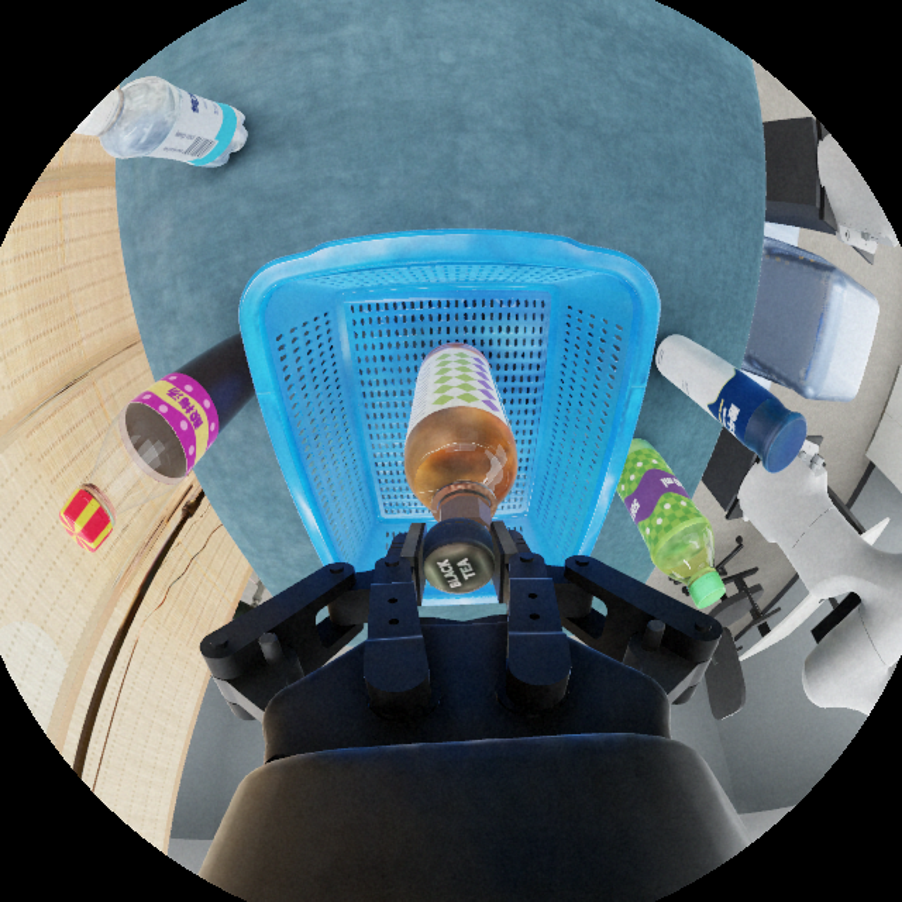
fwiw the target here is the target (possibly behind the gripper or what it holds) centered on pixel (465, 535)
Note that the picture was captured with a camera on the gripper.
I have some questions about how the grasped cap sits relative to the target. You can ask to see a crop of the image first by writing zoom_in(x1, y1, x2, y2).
zoom_in(410, 470, 560, 620)
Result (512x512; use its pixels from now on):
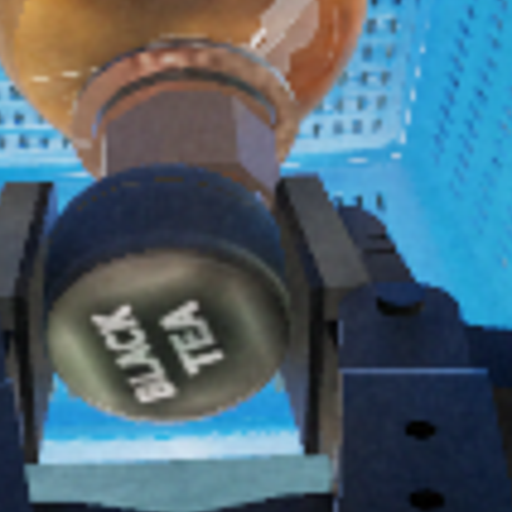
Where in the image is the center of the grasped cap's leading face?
[164, 259]
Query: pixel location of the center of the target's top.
[190, 223]
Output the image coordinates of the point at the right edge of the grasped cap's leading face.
[282, 251]
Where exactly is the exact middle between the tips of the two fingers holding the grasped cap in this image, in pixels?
[162, 263]
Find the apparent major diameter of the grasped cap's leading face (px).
237 px
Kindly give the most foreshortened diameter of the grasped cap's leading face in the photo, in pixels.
181 px
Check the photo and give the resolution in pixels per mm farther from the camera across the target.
5.0
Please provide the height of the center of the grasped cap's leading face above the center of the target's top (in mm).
5.8 mm
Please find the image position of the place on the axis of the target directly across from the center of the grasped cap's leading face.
[192, 257]
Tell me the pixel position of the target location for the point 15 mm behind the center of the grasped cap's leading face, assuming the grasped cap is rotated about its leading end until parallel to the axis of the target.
[168, 355]
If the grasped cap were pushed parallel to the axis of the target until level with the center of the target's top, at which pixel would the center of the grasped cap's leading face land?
[162, 225]
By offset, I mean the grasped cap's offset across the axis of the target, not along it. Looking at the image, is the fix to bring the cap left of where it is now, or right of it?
The fix is to bring it right.
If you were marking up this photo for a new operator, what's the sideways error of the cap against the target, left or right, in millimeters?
Left, 3.6 mm
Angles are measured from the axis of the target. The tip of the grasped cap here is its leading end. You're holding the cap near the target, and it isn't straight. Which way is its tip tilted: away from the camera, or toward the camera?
away
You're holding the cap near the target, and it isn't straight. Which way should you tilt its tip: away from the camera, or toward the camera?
toward
